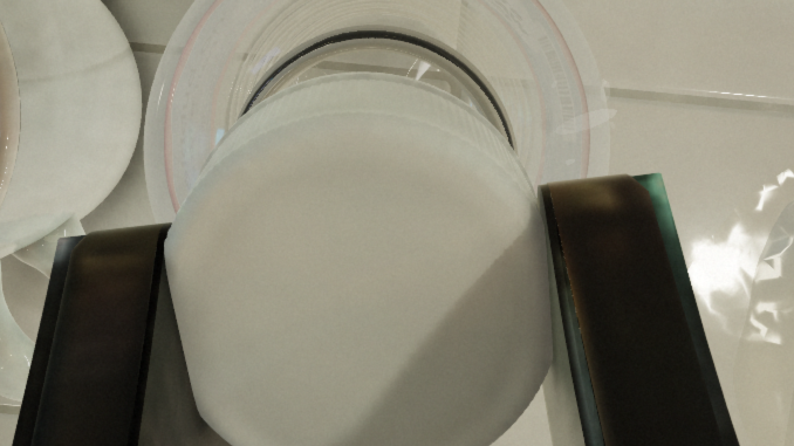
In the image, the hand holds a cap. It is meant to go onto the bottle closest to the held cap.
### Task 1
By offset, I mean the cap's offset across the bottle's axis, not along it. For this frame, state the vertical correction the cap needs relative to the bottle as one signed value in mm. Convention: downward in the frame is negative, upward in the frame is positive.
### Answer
+3.8 mm
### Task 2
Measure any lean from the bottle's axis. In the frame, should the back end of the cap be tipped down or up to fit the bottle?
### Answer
up
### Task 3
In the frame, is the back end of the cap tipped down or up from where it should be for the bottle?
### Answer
down
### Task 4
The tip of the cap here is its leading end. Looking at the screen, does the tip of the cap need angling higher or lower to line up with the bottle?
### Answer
Lower
